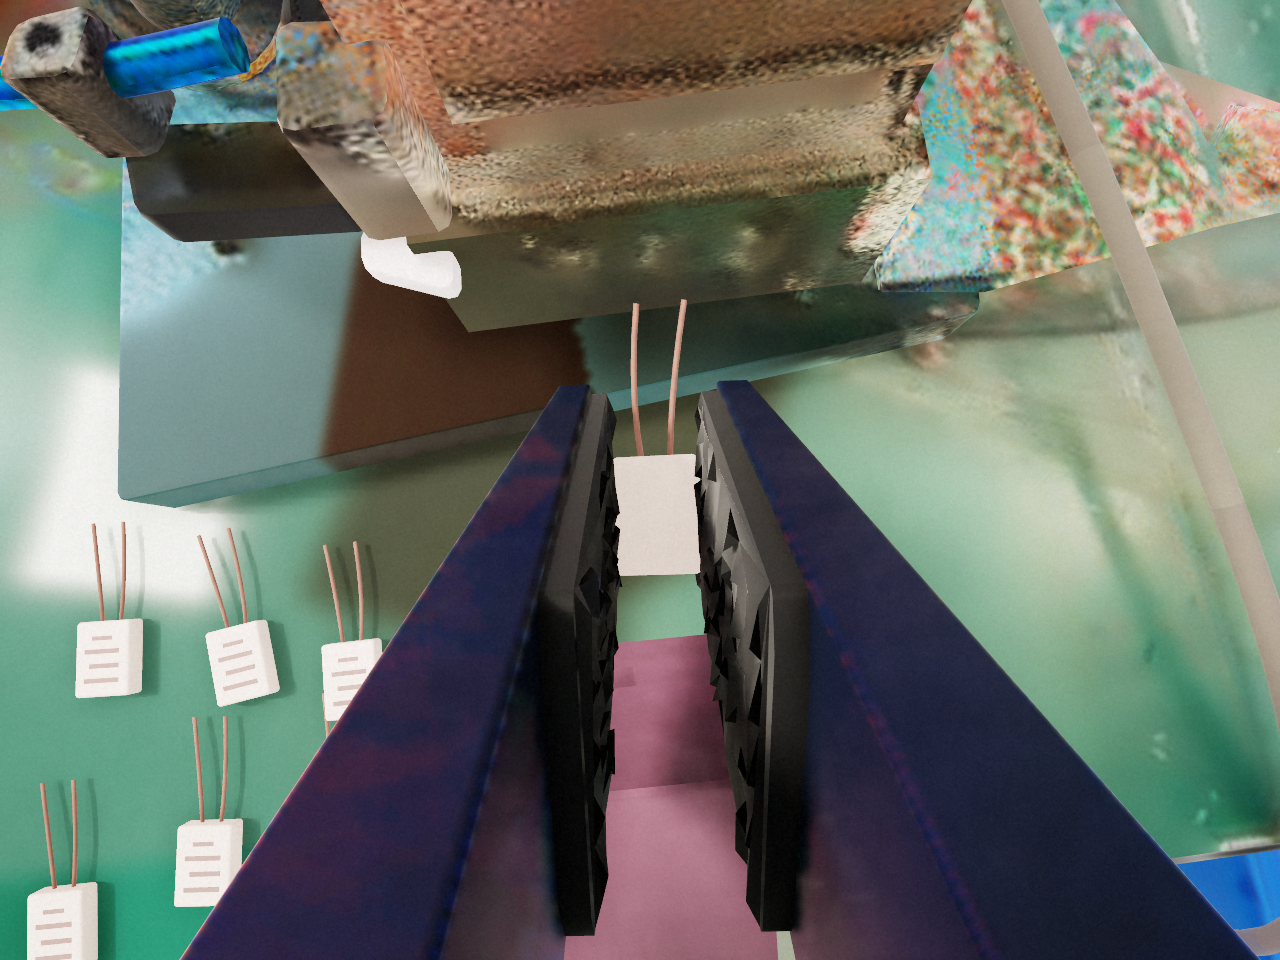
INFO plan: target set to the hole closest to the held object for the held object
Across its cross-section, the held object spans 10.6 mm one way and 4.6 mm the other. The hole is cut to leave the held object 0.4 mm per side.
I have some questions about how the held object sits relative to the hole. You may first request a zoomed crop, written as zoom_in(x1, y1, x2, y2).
zoom_in(440, 270, 1030, 860)
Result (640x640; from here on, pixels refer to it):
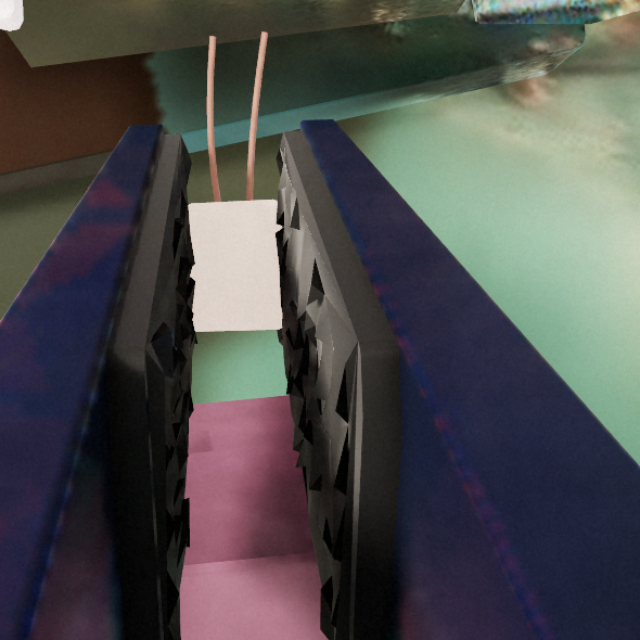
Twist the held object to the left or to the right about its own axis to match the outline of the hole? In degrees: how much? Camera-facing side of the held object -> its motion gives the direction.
9° right
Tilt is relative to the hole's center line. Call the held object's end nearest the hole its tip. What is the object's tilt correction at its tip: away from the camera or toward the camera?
The tip needs 18° away from the camera.
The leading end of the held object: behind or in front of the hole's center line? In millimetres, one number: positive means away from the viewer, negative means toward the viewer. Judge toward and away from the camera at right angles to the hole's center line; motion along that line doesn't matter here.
-3
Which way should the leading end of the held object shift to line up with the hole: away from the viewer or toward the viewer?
Away
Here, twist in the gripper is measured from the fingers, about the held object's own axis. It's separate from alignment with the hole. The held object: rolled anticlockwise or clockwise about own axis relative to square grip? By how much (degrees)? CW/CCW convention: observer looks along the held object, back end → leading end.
8° clockwise
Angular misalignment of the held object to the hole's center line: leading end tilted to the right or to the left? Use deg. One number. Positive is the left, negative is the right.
4
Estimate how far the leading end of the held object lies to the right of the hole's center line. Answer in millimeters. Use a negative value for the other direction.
10
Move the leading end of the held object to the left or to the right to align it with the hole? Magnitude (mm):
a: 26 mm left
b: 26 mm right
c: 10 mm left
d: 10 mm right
c
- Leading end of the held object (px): [238, 330]
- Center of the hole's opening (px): [167, 444]
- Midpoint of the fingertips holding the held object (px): [234, 240]
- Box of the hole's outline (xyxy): [119, 429, 214, 460]
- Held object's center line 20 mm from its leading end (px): [232, 156]
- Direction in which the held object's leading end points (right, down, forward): [0.03, 1.00, -0.08]
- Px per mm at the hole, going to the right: 8.2
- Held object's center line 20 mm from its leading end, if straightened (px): [222, 157]
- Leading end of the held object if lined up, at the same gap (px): [153, 329]
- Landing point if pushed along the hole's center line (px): [249, 448]
